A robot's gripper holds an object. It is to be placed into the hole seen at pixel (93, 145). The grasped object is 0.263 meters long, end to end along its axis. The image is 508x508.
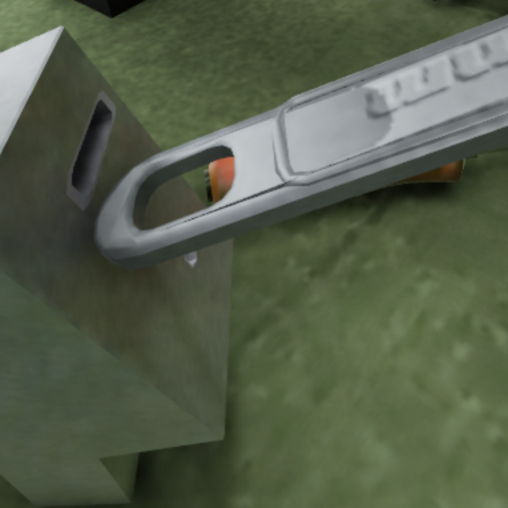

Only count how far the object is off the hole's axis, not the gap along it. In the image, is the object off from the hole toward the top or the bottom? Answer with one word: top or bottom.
bottom

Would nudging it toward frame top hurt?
No

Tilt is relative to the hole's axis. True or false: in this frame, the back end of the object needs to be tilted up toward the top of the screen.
False

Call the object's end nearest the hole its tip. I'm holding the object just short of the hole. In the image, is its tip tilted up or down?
Down

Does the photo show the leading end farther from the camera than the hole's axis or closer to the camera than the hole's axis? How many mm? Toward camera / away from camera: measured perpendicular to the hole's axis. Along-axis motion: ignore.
Closer, 7.4 mm

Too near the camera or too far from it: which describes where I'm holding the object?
Too near the camera.

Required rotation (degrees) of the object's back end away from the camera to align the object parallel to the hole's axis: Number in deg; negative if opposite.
+1
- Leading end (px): (100, 225)
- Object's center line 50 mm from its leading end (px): (341, 137)
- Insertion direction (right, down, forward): [-0.90, 0.31, 0.30]
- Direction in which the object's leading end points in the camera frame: [-0.88, 0.36, 0.31]
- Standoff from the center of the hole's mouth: 0.7 mm
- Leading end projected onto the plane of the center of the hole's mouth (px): (97, 226)
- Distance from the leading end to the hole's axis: 17.4 mm
